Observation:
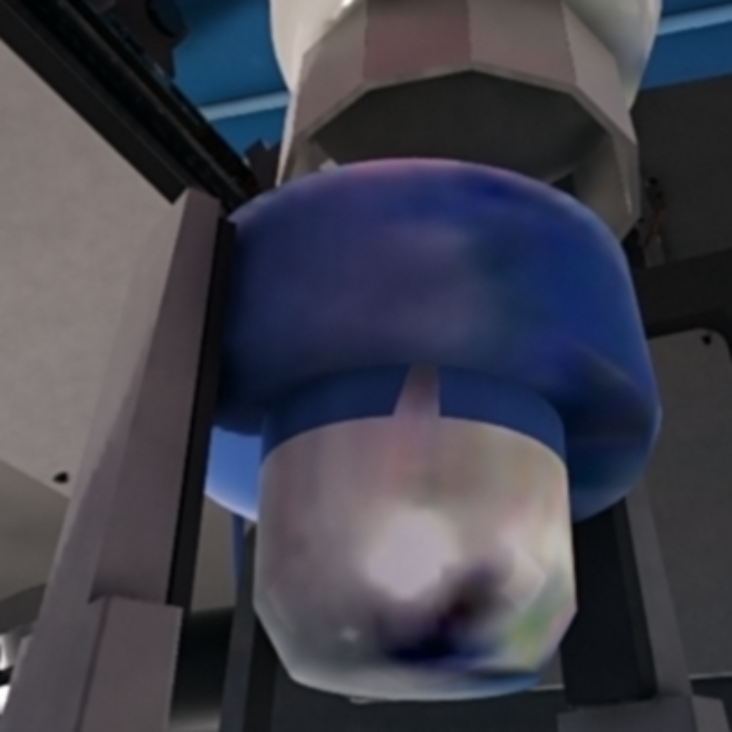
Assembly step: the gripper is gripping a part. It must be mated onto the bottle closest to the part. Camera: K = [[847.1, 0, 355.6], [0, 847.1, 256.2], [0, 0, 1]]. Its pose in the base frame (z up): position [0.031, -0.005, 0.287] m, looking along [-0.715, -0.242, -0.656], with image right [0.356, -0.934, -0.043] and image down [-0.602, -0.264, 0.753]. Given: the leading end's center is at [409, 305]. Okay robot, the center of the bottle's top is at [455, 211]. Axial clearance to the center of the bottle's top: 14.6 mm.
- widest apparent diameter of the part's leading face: 433 px
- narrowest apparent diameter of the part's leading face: 243 px
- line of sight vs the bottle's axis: 46°
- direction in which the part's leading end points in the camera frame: [0.03, -0.80, 0.60]
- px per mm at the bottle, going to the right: 6.8
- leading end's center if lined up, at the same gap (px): [459, 287]
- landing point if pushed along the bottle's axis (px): [409, 229]
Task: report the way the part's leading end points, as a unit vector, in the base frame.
[0.06, 0.04, -1.00]
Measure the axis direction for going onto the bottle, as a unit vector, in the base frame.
[0.00, 0.00, -1.00]
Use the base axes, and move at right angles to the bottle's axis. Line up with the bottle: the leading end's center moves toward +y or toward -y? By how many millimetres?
-y, 5 mm
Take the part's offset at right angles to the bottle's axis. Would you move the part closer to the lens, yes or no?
Yes
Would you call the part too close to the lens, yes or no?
No
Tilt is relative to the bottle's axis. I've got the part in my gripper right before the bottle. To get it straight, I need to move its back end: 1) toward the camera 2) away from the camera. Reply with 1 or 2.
1
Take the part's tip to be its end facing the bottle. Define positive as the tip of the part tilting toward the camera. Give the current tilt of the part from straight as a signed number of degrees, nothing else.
4
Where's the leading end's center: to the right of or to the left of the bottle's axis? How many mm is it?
left, 7 mm
